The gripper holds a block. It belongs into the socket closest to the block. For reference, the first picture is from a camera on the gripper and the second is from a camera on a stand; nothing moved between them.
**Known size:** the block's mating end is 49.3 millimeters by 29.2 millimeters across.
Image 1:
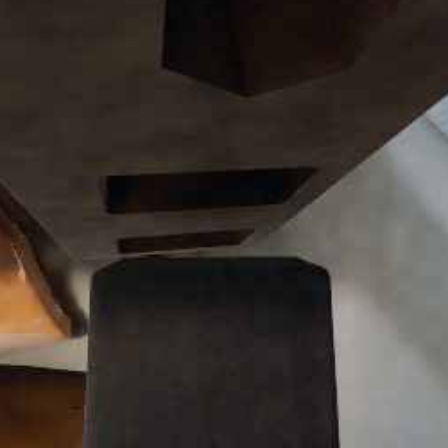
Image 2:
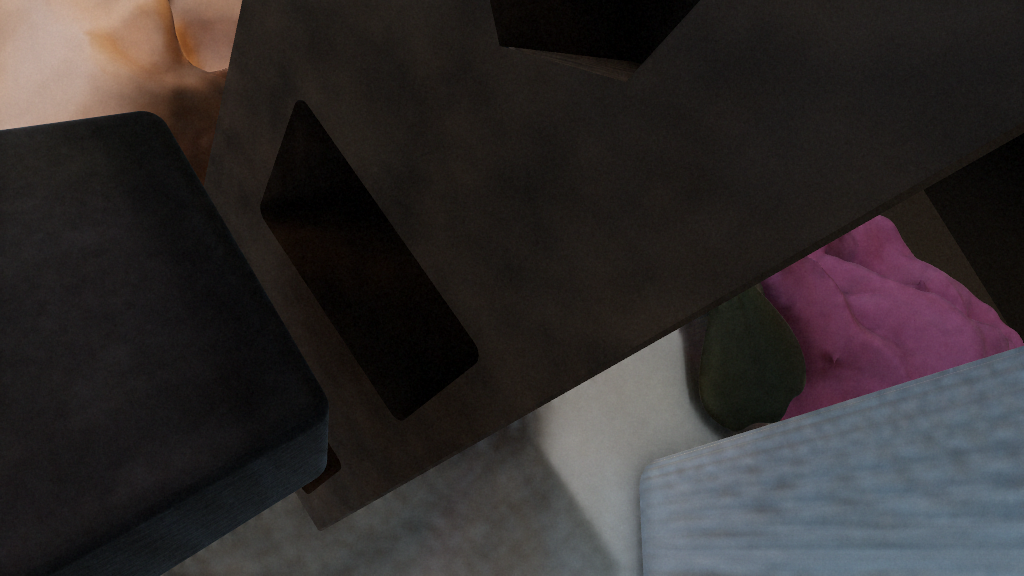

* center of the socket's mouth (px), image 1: [206, 192]
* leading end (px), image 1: [211, 260]
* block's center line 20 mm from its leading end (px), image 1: [211, 351]
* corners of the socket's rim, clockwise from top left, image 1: [95, 176], [322, 166], [282, 204], [107, 215]
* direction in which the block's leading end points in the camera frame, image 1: [-0.01, -0.99, 0.15]
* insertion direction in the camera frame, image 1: [-0.11, -0.92, 0.37]
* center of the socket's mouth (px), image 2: [352, 272]
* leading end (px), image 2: [252, 298]
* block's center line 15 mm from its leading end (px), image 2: [126, 344]
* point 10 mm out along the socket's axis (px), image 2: [299, 290]
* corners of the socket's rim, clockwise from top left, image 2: [298, 91], [484, 357], [398, 424], [257, 211]
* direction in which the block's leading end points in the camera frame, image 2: [0.74, -0.38, 0.56]
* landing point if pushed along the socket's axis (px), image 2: [353, 264]
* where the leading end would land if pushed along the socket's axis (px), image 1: [204, 191]

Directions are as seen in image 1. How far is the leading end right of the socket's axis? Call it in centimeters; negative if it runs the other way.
-0.04

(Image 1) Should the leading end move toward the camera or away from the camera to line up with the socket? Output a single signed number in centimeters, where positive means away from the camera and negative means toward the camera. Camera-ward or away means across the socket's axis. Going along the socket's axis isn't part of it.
+0.15

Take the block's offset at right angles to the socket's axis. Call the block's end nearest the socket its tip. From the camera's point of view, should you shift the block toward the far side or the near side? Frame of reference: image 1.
The far side

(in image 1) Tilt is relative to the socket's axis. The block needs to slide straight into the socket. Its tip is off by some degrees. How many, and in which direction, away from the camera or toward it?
13 degrees, toward the camera.

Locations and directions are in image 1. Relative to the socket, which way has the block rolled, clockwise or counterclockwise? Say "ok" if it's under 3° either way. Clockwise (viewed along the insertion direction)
counterclockwise

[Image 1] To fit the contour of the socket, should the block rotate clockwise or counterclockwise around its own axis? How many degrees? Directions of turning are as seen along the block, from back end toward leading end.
8° clockwise

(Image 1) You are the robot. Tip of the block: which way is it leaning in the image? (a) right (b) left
a

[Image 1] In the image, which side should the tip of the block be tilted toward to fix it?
Left

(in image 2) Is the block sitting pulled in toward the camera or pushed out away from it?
Pulled in toward the camera, 1.1 mm.
